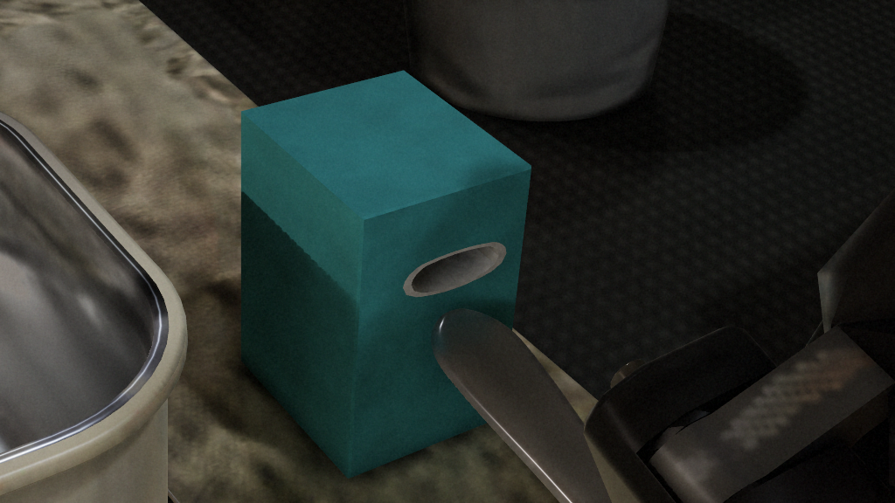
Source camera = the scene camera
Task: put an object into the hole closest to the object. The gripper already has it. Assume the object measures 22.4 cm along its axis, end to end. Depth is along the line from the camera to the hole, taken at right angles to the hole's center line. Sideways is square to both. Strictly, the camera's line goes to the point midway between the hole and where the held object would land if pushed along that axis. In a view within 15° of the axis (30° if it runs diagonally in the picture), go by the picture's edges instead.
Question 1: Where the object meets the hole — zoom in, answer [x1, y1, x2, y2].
[260, 83, 680, 503]
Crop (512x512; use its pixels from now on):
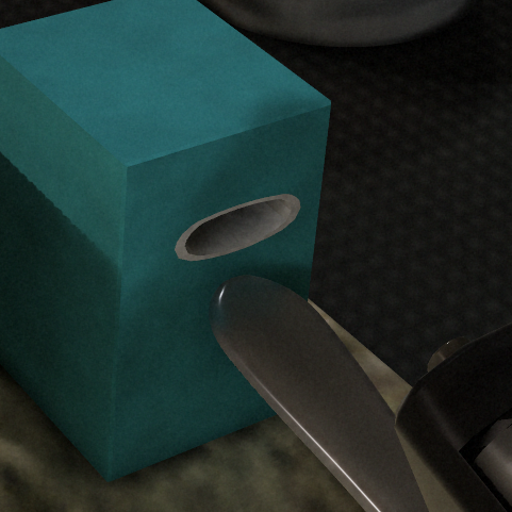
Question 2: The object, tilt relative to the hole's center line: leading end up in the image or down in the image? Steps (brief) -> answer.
Leading end at [230, 281]
30 mm back along its center line: [331, 410]
If it were straight, that would be at [340, 380]
The difference has a component of 29.0 px down in the image
At about 6.4 px/mm, that's 29.0 / 6.4 = 4.5 mm
Its rear end leans asin(4.5 / 30) = 9° that way, so its leading end points up in the image
So: up
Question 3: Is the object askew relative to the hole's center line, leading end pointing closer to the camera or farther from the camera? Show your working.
Leading end at [230, 281]
30 mm back along its center line: [331, 410]
If it were straight, that would be at [340, 380]
The difference has a component of 16.2 px farther from the camera
At about 3.7 px/mm, that's 16.2 / 3.7 = 4.4 mm
Its rear end leans asin(4.4 / 30) = 8° that way, so its leading end points closer to the camera
So: closer
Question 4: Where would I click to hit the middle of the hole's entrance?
[238, 227]
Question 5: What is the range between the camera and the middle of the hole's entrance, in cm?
31.8 cm
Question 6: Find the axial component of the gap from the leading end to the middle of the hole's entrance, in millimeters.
4.8 mm
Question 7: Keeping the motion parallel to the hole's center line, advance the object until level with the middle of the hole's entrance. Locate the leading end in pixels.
[213, 266]
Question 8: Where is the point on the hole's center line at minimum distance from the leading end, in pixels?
[255, 242]
